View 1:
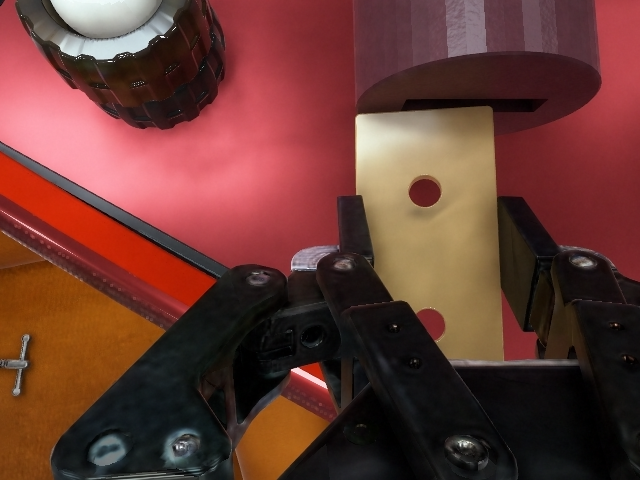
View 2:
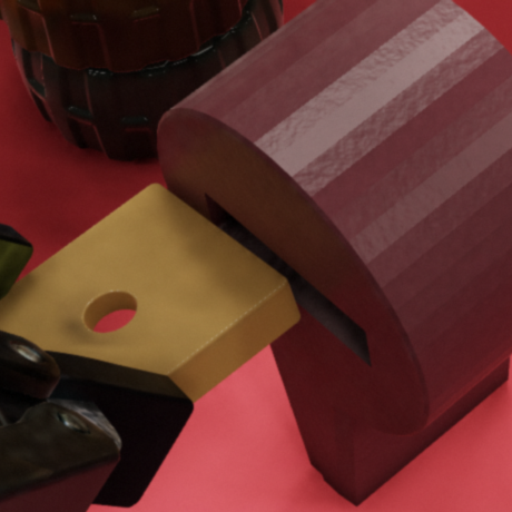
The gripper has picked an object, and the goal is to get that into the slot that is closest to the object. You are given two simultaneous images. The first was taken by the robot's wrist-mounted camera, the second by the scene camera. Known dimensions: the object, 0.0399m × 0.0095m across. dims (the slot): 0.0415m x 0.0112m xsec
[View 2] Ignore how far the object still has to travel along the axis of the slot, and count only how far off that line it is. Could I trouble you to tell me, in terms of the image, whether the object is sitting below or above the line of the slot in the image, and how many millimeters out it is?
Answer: Above, 10 mm
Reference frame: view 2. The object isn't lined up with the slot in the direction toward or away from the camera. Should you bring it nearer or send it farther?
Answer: Nearer
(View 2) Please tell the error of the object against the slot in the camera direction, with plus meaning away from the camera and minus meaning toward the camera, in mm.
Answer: +10 mm
